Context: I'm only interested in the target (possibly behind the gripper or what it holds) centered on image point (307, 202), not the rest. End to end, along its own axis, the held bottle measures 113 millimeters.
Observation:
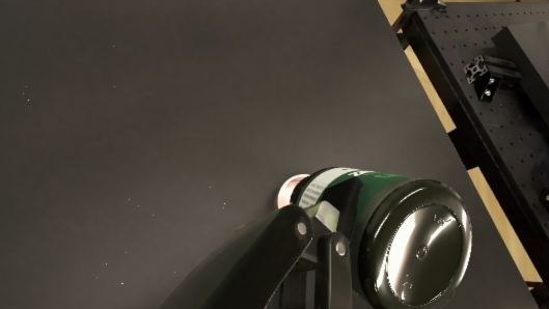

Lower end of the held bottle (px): [316, 202]
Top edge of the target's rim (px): [307, 176]
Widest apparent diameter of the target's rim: 55 px
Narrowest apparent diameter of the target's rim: 50 px
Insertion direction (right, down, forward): [-0.34, 0.32, 0.89]
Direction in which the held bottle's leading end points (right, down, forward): [-0.42, -0.10, 0.90]
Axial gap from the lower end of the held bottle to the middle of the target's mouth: 18.6 mm
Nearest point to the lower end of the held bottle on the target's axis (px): [313, 197]
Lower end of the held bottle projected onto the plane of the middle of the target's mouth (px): [309, 207]

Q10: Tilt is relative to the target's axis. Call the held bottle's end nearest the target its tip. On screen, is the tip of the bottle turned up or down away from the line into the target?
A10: up

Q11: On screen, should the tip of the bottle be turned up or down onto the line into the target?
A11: down

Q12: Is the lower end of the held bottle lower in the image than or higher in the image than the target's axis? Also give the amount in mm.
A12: Lower, 4.2 mm

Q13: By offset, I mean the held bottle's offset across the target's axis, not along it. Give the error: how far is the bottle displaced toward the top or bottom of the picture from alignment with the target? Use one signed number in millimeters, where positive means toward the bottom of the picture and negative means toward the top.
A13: +4.2 mm

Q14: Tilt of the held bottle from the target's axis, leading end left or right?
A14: Left

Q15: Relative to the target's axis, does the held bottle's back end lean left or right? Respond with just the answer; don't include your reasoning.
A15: Right
